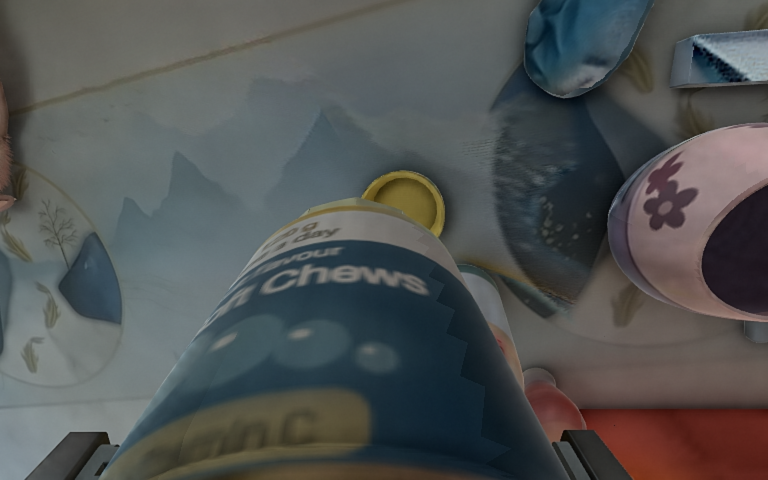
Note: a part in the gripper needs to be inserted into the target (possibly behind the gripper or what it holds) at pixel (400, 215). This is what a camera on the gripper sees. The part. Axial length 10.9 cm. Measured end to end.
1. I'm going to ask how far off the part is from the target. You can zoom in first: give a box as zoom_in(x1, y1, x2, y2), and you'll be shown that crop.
zoom_in(120, 30, 570, 480)
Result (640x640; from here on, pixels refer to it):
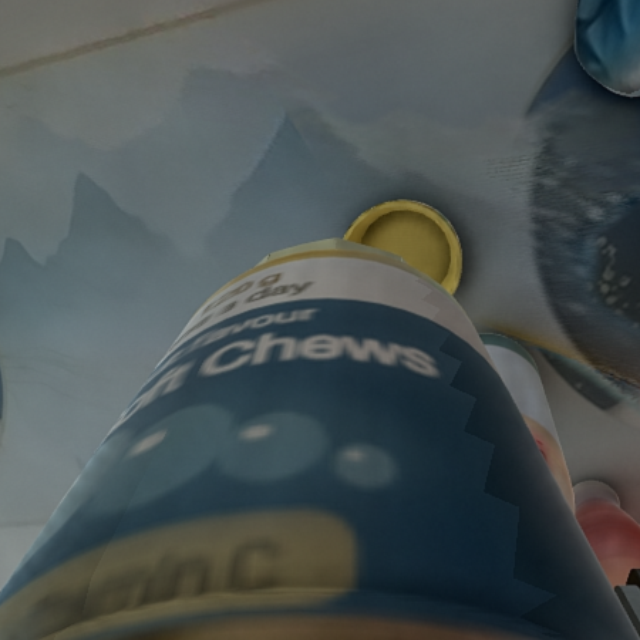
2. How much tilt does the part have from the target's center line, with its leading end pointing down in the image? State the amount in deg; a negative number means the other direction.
-6
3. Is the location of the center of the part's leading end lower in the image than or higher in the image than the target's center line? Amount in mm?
9 mm higher
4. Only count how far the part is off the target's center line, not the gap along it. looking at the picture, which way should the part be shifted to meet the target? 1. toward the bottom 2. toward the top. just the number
1
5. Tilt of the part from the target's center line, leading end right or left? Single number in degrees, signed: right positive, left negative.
-13
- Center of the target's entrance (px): (399,264)
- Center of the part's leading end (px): (333,350)
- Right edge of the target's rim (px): (457,266)
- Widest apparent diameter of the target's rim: 114 px
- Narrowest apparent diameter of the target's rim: 110 px
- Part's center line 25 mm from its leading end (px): (331,411)
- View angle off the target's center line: 14°
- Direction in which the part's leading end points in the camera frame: [-0.06, -0.37, 0.93]
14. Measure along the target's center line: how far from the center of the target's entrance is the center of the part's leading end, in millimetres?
Hard to tell when looking along the axis: about 135 to 162 mm. A look from the side would help.
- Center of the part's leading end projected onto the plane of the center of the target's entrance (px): (406,246)
